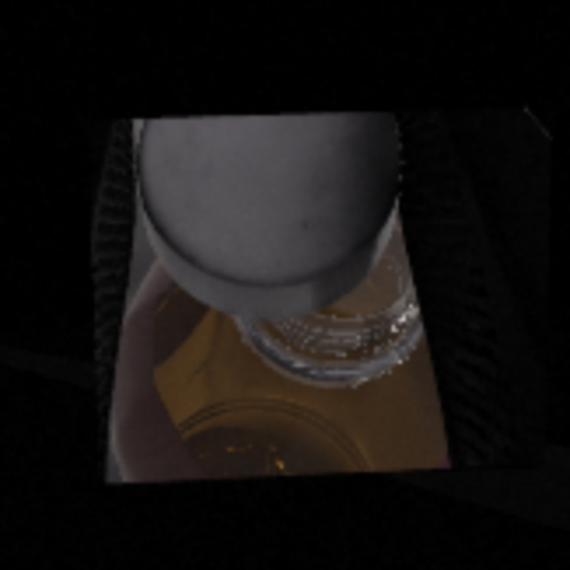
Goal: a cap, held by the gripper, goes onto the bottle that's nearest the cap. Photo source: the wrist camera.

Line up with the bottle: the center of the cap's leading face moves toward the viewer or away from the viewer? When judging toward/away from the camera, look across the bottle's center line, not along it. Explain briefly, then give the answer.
Bottom at (269, 194), bottle at (340, 237)
Gap along the axis ≈ 20.6 mm
Pushed straight on, it lands at (259, 259)
Its miss has a component of 40.2 px toward the viewer
Scale that way ≈ 7.22 px/mm
Offset = 40.2 / 7.22 = 5.6 mm
Answer: away
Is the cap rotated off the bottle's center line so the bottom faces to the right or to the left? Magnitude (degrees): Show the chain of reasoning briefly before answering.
Bottom at (269, 194)
10 mm back along its center line: (269, 160)
If it were straight, that would be at (275, 158)
The difference has a component of 5.7 px to the left
At about 8.8 px/mm, that's 5.7 / 8.8 = 0.6 mm
Its top leans asin(0.6 / 10) = 3° that way, so its bottom points to the right
Answer: 3° right
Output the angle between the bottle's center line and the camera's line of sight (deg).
23
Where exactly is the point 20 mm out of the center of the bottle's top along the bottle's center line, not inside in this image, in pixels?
(358, 174)
